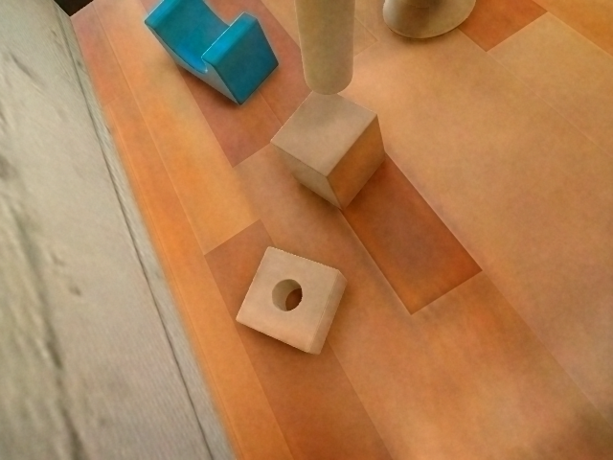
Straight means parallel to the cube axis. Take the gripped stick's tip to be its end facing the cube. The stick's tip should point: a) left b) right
b

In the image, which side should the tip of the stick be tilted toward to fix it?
Right

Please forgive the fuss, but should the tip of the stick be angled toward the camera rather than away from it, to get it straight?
Yes

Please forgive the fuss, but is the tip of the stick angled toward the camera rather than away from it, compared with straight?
No

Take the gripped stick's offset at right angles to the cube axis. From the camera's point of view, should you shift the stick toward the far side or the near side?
The near side

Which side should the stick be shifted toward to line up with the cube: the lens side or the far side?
the lens side

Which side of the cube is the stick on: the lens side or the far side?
the far side

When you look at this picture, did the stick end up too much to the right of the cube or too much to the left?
right

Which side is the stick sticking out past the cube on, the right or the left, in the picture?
right
